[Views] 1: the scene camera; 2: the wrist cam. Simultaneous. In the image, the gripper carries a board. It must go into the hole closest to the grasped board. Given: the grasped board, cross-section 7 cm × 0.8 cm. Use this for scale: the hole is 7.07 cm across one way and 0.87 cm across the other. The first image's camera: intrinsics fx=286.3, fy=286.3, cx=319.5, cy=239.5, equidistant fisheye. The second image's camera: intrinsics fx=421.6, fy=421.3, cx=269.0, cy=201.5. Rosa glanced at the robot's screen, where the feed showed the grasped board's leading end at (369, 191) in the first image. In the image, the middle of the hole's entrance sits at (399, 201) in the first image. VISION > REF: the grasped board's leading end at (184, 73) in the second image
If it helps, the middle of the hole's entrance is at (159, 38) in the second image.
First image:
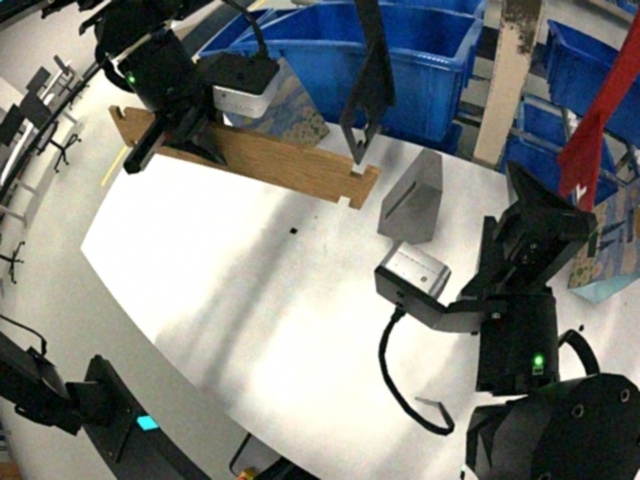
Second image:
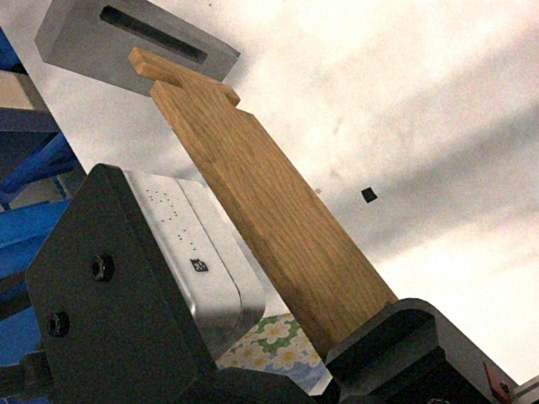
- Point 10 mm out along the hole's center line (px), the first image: (390, 198)
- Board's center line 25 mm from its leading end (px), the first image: (346, 183)
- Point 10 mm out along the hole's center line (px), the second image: (165, 48)
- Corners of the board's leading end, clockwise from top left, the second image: (133, 44), (231, 85), (223, 95), (124, 58)
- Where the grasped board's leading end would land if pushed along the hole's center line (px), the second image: (162, 39)
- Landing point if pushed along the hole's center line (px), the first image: (398, 202)
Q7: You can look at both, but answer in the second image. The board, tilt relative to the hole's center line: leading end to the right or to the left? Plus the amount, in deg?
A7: 1.9° left
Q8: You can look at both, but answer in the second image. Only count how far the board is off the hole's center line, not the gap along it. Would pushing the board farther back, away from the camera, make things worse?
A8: Yes
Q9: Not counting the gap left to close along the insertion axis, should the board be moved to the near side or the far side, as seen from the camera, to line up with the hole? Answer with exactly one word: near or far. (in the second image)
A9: near
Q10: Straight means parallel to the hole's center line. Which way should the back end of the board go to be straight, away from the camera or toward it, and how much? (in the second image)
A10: Toward the camera, 3.1 degrees.
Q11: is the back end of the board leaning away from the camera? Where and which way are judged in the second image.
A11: yes
